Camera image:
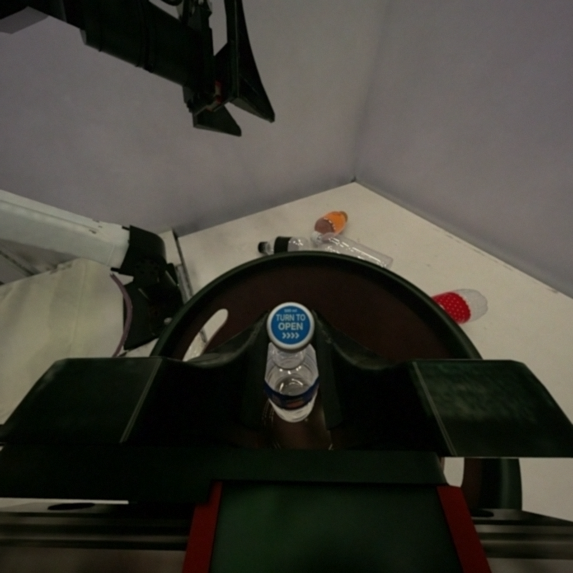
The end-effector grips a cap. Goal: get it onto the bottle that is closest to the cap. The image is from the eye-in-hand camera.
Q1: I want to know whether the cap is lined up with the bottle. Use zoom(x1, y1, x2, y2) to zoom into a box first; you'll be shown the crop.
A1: zoom(240, 280, 340, 380)
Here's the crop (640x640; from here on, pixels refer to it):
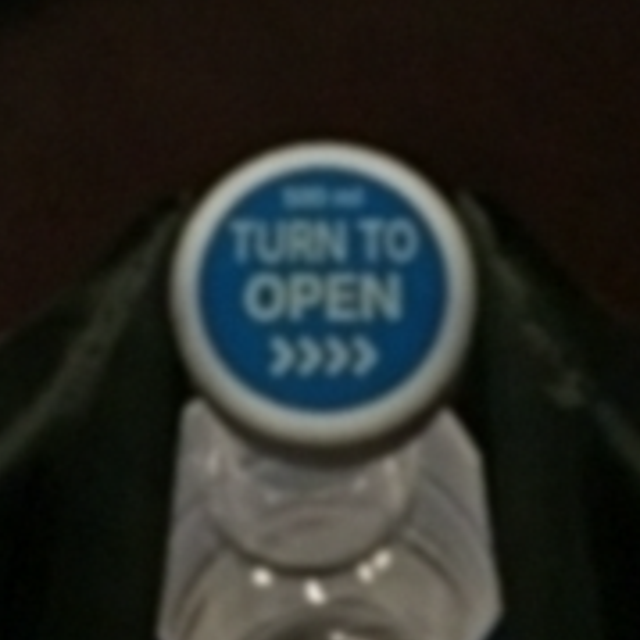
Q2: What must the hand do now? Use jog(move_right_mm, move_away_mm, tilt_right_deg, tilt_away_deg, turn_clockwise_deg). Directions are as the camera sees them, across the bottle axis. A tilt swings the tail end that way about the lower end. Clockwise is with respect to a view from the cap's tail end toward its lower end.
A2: jog(-3.7, 4.2, 1, 14, 0)
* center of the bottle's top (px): (302, 409)
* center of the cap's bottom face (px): (326, 321)
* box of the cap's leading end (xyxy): [183, 185, 470, 471]
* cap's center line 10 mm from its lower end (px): (323, 297)
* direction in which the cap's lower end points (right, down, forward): [0.05, 0.44, 0.90]
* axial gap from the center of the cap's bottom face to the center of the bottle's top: 30.1 mm
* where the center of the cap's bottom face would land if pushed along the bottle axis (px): (334, 437)
